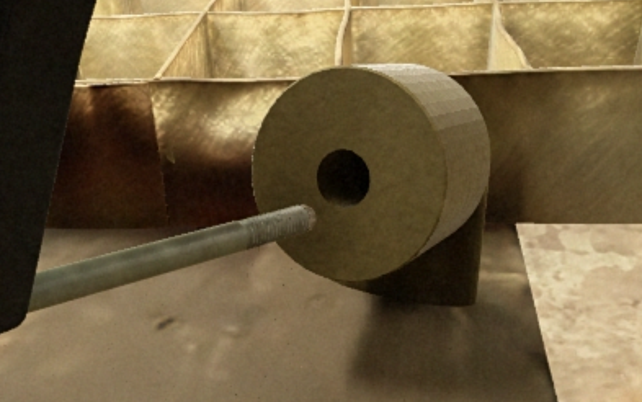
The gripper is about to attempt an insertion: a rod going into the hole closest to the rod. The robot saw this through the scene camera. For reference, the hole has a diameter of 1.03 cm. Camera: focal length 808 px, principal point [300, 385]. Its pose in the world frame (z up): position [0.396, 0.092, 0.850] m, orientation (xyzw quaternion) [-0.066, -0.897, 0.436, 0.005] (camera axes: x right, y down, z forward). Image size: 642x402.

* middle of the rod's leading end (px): [311, 216]
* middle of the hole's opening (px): [342, 179]
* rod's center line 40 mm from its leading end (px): [102, 273]
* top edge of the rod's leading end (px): [307, 203]
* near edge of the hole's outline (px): [368, 169]
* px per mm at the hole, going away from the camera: 5.2
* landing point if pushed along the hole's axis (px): [341, 204]

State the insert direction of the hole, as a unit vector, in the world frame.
[-0.52, -0.81, -0.27]

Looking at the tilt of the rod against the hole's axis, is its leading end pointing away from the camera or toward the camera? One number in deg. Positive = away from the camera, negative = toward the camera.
-21

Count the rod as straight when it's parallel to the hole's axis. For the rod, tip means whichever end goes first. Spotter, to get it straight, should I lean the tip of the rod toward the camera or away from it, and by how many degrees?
Away from the camera, 21°

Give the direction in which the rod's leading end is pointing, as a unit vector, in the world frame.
[-0.79, -0.59, -0.16]

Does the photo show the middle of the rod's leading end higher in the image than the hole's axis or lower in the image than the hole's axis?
lower

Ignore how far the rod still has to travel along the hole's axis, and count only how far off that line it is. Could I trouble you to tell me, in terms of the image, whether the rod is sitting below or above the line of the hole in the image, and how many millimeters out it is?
Below, 4.1 mm

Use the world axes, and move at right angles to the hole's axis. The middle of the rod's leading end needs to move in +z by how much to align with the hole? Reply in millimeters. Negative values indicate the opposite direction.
4.3

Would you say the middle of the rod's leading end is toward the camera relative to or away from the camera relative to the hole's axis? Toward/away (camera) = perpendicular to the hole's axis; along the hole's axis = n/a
away
